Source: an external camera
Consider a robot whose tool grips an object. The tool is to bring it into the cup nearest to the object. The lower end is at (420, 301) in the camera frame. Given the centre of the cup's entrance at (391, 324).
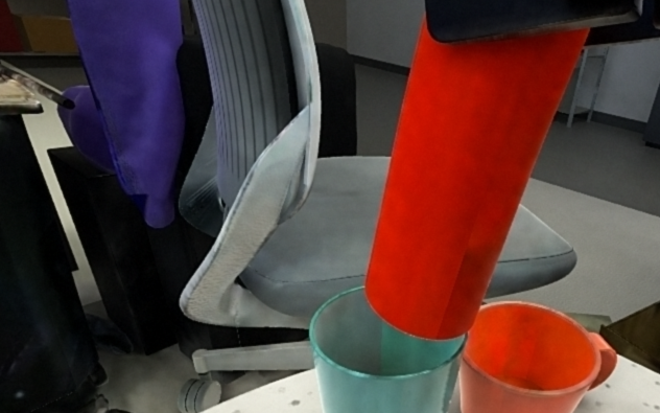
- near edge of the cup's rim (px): (386, 377)
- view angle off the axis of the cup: 53°
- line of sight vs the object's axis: 56°
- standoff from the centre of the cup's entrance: 1.0 cm
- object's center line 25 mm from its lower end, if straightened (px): (426, 224)
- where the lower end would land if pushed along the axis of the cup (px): (418, 328)

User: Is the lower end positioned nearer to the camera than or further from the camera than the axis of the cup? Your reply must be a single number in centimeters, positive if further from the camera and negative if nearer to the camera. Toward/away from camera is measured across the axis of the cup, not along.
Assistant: -0.2

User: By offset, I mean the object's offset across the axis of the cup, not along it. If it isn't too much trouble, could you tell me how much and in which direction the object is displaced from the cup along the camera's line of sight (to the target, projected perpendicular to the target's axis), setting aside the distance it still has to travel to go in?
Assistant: 2 mm toward the camera

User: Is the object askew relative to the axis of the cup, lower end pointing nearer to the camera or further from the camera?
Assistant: further

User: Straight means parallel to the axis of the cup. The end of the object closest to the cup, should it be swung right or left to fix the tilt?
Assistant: It should be swung right.

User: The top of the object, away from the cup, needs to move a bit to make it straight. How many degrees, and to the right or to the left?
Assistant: 15° to the left
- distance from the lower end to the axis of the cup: 0.8 cm
